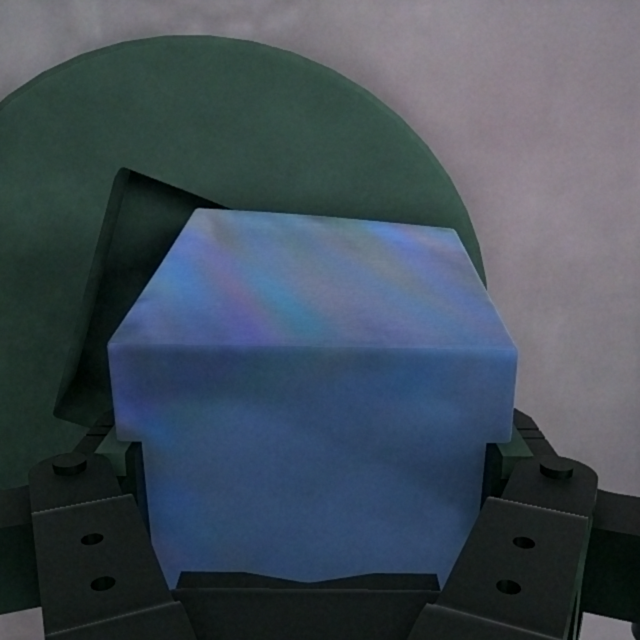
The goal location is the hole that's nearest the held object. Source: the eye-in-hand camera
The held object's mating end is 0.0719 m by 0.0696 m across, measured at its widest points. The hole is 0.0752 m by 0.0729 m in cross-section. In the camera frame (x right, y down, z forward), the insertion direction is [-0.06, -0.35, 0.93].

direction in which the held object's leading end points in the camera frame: [0.01, -0.36, 0.93]
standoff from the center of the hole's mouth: 4.6 mm

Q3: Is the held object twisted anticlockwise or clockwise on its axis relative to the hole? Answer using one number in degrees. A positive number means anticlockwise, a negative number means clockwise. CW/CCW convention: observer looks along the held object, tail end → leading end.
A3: 19

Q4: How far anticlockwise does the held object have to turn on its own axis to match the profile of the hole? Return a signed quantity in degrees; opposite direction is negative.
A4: -19

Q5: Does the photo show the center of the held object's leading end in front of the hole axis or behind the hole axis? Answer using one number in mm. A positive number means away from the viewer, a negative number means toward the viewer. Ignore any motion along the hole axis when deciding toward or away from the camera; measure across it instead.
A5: -1.9

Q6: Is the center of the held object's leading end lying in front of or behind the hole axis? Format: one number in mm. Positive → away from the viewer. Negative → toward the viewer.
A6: -1.9
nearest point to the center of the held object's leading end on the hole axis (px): (205,347)

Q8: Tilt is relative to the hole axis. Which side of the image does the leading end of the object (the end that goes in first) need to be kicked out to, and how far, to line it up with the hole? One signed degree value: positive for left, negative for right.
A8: 4°
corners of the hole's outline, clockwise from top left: (119,165), (380,264), (281,487), (42,414)
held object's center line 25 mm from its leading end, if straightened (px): (328,383)
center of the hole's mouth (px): (207,340)
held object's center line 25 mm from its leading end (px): (321,383)
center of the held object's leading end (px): (321,343)
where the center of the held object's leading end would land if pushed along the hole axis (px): (320,337)
